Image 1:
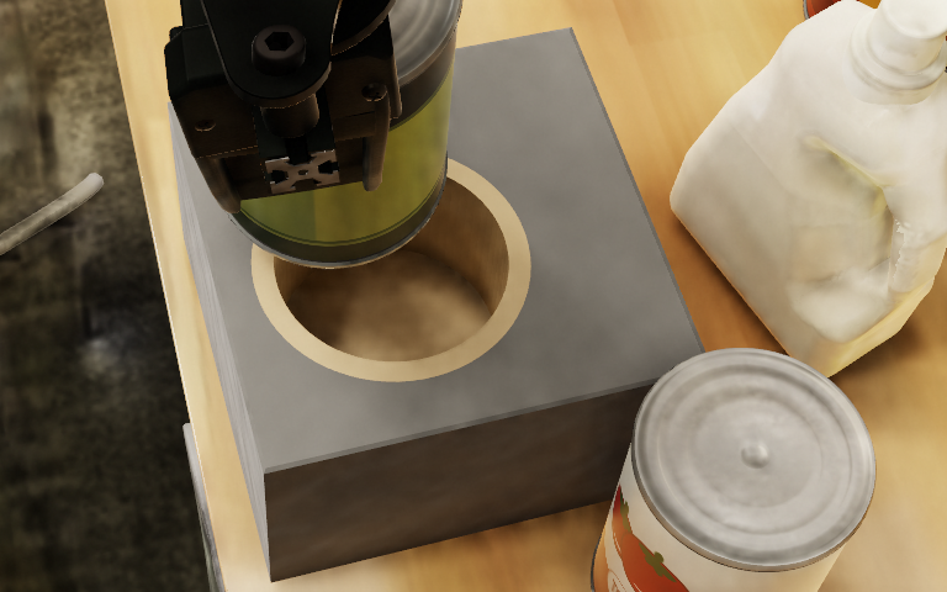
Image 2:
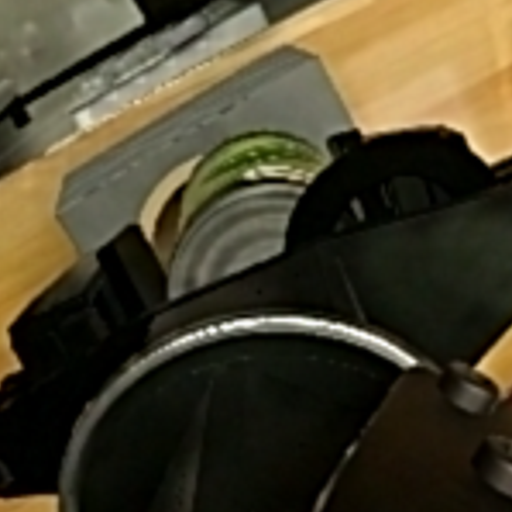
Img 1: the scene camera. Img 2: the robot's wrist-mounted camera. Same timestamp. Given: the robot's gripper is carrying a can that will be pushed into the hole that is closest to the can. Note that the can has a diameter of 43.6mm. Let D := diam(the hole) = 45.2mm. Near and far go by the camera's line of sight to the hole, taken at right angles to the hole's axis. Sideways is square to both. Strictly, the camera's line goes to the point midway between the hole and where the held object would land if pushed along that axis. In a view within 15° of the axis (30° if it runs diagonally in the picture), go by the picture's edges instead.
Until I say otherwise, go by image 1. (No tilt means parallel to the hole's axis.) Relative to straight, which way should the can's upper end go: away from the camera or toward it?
Its upper end should go away from the camera.

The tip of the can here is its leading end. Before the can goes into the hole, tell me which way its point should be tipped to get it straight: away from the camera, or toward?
Toward

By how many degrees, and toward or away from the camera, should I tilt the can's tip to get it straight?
7.3 degrees, toward the camera.

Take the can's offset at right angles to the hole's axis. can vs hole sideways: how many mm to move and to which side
12.1 mm, right

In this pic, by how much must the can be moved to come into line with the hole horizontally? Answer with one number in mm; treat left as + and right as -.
-12.1 mm

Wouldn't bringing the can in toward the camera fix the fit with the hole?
Yes

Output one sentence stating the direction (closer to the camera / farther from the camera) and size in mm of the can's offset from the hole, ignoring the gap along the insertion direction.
The can is 10.0 mm farther from the camera.
